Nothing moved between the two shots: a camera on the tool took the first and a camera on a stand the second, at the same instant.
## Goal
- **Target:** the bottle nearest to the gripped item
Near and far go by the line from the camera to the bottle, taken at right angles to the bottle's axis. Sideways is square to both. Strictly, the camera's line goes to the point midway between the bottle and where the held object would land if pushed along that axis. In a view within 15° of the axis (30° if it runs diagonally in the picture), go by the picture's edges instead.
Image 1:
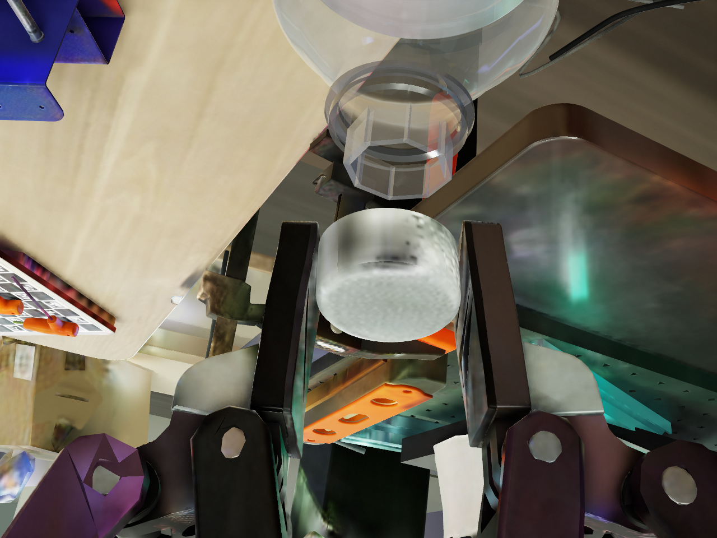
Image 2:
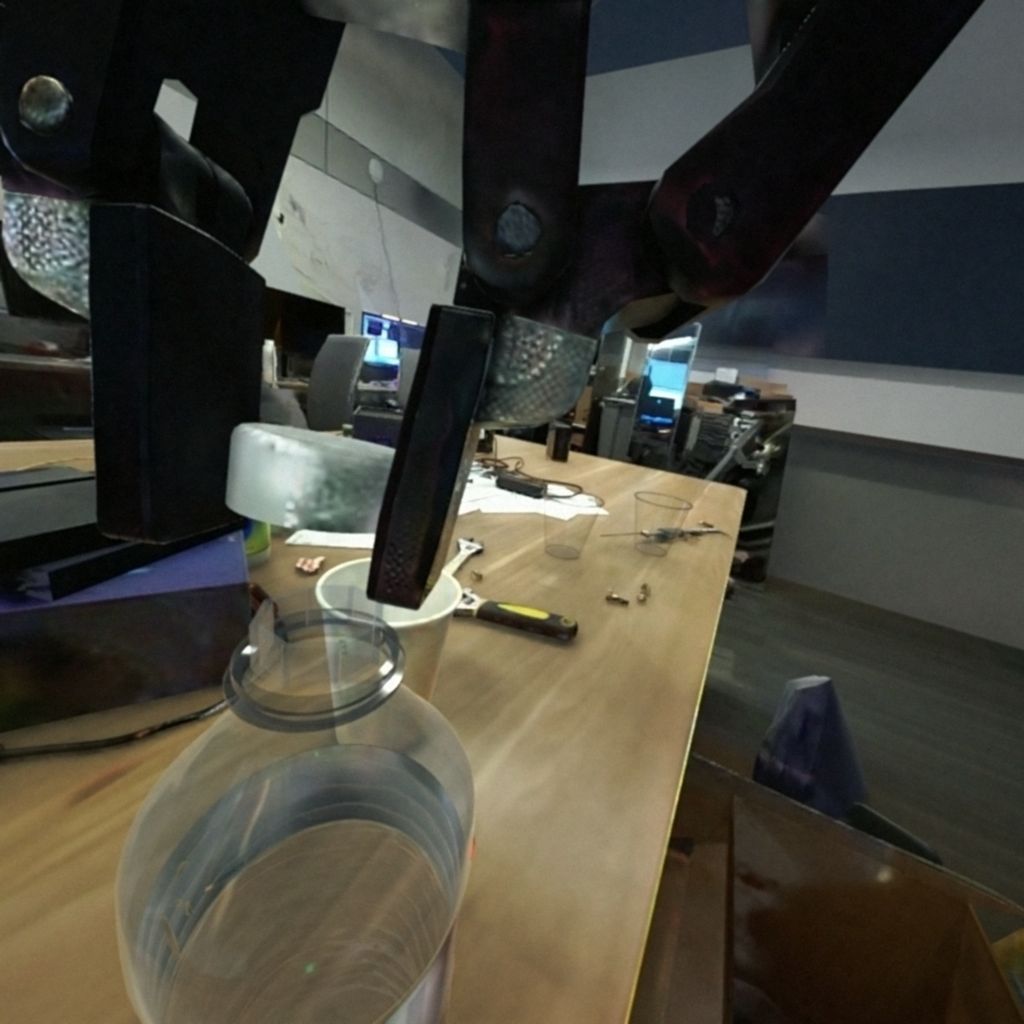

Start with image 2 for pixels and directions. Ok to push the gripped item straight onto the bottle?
Not yet. Tilt the gripped item's rear end 7° left and 6° to the near side, pivoting on its leading end. Then push it straight on.
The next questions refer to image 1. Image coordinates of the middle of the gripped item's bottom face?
(388, 254)
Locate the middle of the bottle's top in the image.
(397, 171)
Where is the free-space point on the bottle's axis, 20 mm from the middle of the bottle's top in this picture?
(388, 261)
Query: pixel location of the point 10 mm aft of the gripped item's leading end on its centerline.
(387, 300)
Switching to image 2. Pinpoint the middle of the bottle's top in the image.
(322, 612)
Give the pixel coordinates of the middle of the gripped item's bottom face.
(321, 510)
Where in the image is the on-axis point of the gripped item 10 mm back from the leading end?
(331, 447)
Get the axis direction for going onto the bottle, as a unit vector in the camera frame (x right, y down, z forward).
[-0.14, 0.95, 0.29]
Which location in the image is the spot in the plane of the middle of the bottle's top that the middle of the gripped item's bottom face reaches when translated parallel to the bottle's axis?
(320, 612)
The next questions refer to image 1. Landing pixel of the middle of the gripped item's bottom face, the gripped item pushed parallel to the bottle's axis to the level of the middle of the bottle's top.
(395, 171)
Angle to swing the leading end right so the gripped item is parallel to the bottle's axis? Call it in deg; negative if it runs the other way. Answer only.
4
